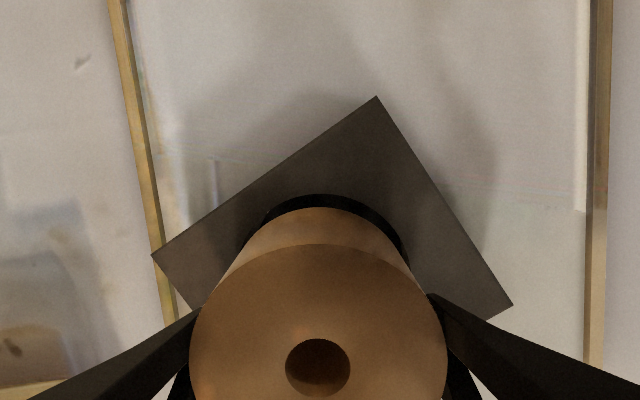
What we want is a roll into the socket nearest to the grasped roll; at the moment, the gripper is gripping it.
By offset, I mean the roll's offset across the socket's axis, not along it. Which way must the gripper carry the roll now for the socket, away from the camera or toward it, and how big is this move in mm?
Toward the camera, 3.8 mm.
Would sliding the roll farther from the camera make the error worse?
Yes
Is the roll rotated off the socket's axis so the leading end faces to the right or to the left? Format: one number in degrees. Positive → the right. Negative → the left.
-4.2
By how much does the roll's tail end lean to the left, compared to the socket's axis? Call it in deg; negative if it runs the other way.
-4.2
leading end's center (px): (319, 293)
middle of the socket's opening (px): (322, 280)
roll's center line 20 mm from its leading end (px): (319, 318)
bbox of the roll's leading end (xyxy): [231, 206, 407, 372]
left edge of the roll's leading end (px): (232, 276)
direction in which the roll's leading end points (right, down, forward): [0.01, -0.17, 0.98]
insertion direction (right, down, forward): [0.08, -0.17, 0.98]
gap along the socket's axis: 0.0042 m
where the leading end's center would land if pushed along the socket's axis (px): (320, 288)
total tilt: 4.3°
